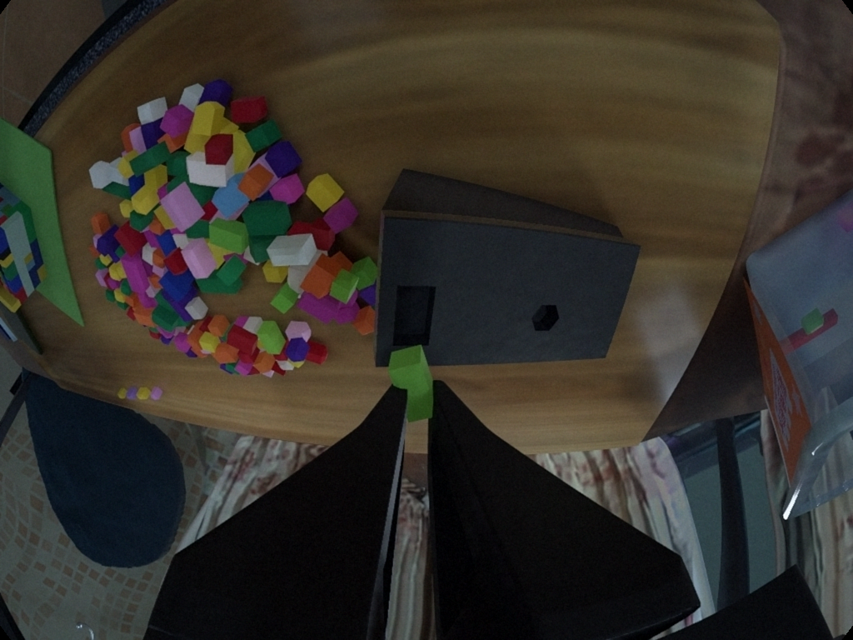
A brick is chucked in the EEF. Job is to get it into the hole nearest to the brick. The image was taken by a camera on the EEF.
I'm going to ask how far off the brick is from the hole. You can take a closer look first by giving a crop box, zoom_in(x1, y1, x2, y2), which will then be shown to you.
zoom_in(310, 230, 520, 440)
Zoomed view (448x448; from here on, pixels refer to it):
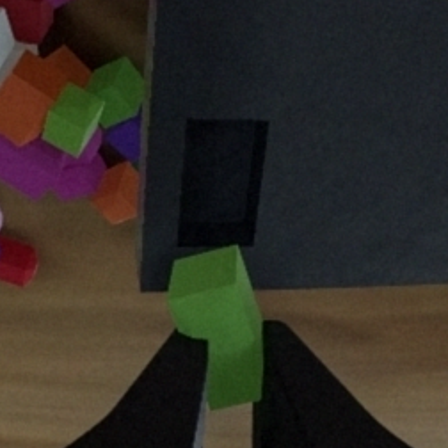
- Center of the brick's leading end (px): (225,308)
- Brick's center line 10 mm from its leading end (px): (222,352)
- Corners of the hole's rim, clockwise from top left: (186,118), (269,120), (253,246), (176,247)
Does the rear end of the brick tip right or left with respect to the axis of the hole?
Left
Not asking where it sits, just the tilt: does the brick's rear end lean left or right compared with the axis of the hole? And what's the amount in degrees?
10 deg left
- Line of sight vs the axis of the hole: 28 deg
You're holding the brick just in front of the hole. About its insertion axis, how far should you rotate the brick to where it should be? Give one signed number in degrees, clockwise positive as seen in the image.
+22°
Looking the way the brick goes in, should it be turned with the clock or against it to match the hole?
With it
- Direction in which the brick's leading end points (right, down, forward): [0.01, -0.38, 0.93]
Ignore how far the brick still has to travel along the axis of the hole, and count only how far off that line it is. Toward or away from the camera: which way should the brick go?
Toward the camera
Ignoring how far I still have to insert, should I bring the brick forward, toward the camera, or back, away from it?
I should bring it forward.
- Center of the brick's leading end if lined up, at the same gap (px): (240,236)
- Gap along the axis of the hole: 13.5 mm
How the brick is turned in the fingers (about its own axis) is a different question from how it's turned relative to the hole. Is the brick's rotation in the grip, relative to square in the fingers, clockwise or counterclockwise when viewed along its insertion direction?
Counterclockwise
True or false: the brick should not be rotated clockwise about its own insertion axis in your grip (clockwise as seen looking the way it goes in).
False
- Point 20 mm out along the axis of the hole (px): (252,265)
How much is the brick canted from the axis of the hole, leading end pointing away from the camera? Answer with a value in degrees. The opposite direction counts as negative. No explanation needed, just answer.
8
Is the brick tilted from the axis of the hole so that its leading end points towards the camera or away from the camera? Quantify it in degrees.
8 deg away
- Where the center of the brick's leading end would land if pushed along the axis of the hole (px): (208,251)
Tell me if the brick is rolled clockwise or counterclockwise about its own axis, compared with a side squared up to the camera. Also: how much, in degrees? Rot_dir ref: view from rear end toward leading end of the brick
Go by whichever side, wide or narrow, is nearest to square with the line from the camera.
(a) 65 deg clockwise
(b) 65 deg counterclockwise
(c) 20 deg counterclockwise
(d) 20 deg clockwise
c
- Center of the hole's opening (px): (221,185)
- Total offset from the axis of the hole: 10.4 mm
